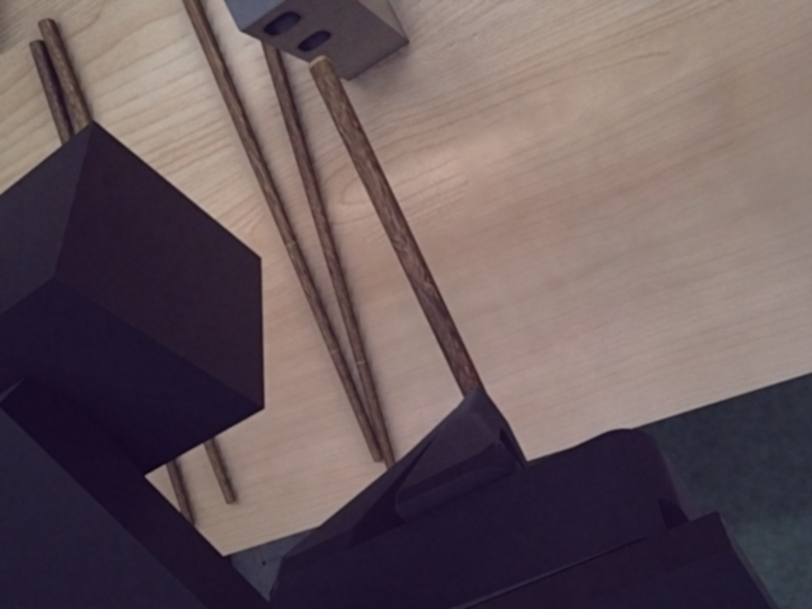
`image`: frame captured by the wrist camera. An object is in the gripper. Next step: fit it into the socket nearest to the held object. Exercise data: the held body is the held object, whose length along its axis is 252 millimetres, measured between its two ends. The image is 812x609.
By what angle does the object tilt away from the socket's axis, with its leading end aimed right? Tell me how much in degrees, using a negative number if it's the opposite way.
2
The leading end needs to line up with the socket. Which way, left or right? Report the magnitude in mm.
5 mm left
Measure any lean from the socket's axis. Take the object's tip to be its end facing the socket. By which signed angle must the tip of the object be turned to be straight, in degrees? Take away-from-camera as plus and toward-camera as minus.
-18°
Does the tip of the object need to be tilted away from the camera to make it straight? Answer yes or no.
no
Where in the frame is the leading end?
[319, 63]
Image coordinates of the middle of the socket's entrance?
[282, 23]
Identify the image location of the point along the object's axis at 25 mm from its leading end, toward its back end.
[347, 124]
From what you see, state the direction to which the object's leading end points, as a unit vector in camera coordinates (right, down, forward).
[-0.39, -0.86, 0.32]
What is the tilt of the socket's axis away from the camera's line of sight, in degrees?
67
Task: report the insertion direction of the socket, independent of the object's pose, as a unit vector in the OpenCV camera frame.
[-0.45, -0.89, 0.01]
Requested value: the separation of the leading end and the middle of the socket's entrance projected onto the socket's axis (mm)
17
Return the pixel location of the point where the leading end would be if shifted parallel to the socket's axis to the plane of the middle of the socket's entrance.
[295, 17]
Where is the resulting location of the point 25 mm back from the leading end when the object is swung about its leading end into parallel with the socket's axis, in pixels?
[354, 132]
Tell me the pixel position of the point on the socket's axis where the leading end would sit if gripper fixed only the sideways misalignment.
[306, 70]
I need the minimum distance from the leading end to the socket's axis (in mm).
5
